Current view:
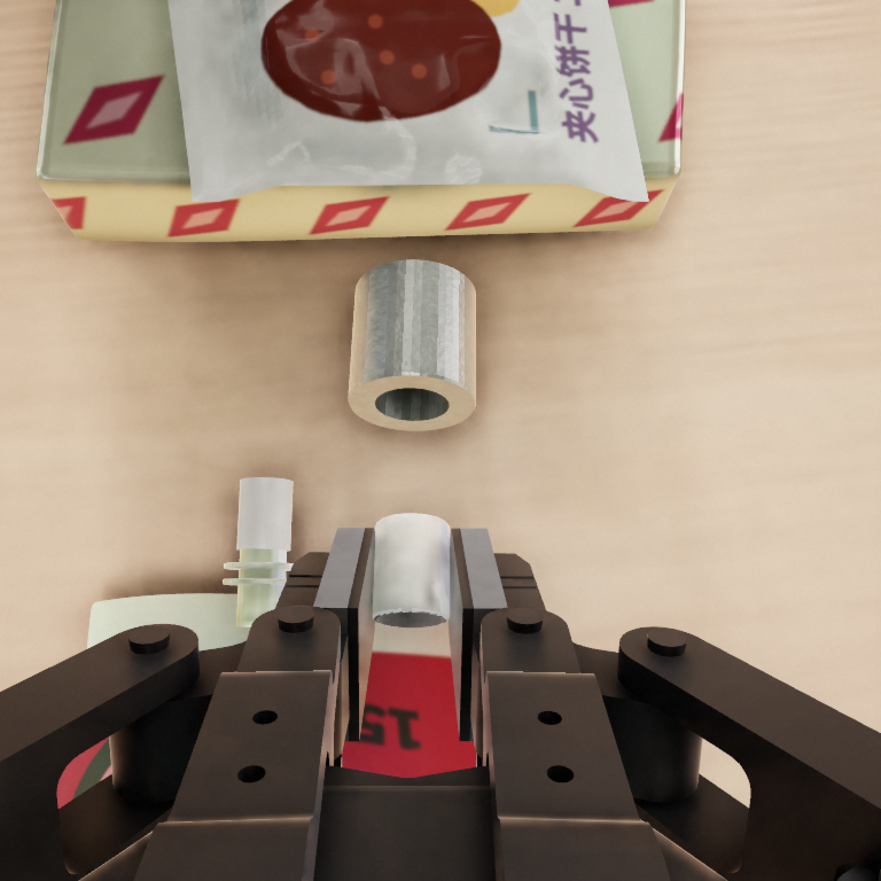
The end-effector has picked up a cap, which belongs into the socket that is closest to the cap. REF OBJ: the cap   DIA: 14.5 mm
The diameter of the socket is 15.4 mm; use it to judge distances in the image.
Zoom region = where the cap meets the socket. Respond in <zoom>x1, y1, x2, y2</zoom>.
<zoom>200, 350, 600, 750</zoom>
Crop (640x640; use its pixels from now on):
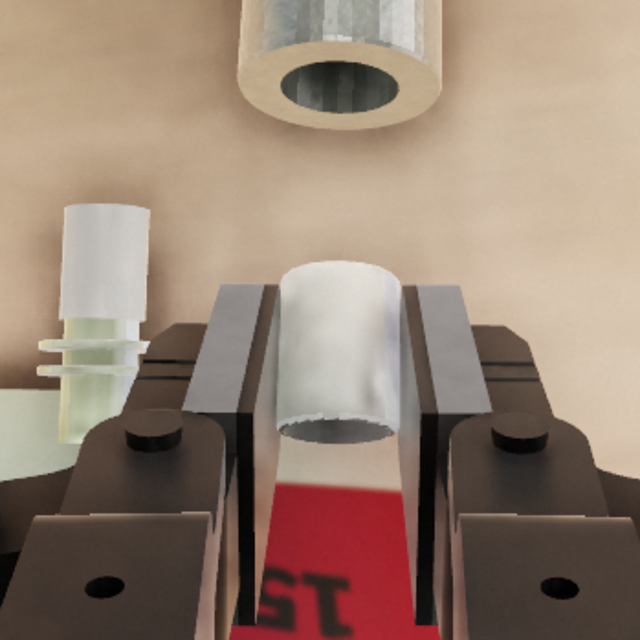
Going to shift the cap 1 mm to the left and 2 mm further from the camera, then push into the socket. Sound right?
Yes. It's already straight, so go ahead.
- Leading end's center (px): (340, 278)
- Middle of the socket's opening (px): (339, 88)
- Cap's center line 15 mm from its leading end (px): (337, 401)
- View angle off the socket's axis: 64°
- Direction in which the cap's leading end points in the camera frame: [0.01, -0.91, 0.42]
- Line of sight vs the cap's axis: 71°
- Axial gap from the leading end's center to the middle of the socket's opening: 27 mm
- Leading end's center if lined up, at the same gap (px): (333, 283)
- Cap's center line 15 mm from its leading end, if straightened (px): (336, 401)
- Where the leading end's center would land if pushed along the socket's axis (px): (346, 81)
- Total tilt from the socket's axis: 1°
